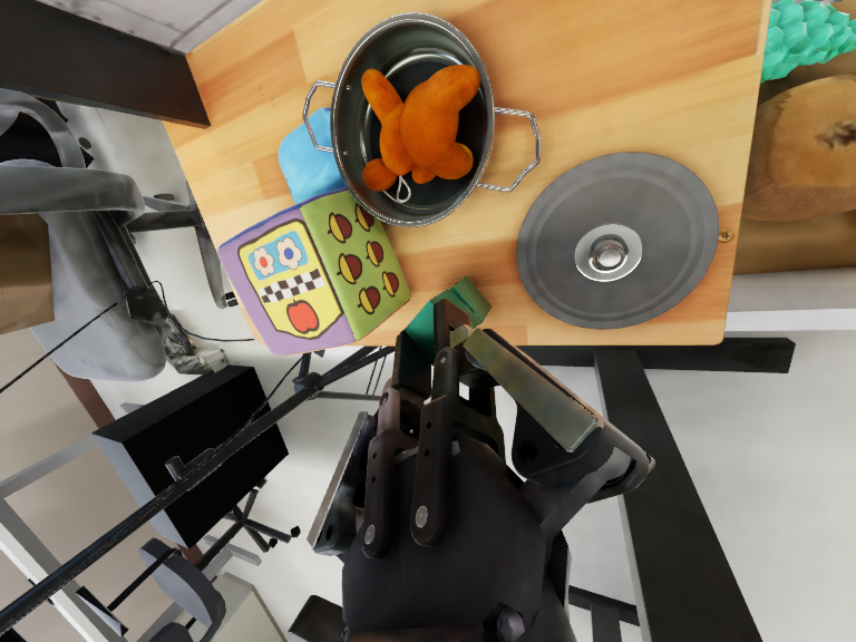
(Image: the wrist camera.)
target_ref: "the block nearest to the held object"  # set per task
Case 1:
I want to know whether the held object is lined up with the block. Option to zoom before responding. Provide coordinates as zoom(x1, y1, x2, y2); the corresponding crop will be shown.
zoom(390, 240, 520, 370)
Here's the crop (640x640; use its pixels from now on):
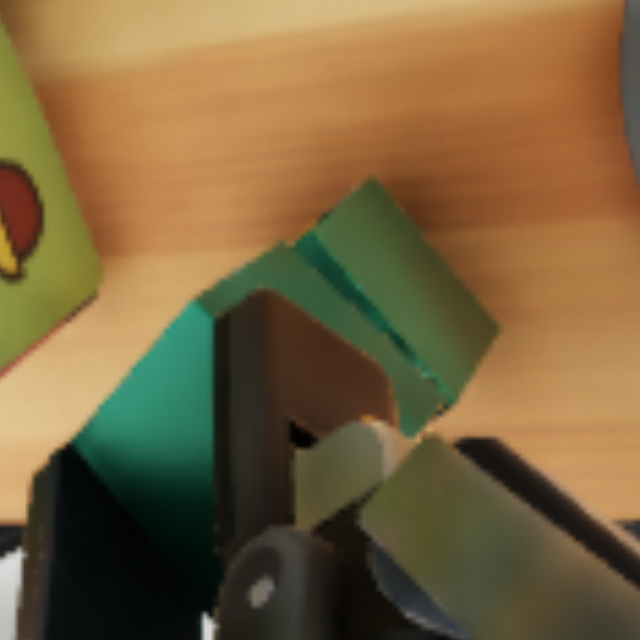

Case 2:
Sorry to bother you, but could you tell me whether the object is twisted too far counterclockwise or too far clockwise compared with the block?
Counterclockwise

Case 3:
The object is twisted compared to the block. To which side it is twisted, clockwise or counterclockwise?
Counterclockwise

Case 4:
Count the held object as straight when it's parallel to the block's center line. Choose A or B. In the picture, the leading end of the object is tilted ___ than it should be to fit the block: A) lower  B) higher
A

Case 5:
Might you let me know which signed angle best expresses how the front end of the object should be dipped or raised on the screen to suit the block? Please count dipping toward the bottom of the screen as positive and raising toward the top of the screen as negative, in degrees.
-3°

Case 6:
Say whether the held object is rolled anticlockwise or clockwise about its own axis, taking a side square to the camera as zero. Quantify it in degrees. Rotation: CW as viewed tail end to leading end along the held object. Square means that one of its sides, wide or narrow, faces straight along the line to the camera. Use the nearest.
anticlockwise, 4 degrees

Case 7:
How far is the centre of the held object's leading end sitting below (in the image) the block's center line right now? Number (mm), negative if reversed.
0.5

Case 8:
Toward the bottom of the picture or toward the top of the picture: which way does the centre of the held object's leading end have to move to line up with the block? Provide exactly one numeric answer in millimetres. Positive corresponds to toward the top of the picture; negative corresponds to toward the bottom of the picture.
0.5

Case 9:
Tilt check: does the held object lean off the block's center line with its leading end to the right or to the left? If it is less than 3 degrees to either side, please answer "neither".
neither

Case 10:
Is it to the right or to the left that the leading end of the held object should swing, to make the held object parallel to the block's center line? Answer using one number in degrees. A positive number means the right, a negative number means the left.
-1
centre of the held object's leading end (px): x=294, y=392
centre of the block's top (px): x=303, y=379
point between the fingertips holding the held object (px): x=214, y=426
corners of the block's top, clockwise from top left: x=158, y=355, x=309, y=228, x=458, y=405, x=296, y=518
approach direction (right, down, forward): [0.38, -0.37, 0.84]
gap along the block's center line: 3.2 mm
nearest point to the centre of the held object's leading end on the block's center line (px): x=295, y=388
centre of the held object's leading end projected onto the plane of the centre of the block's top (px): x=302, y=383
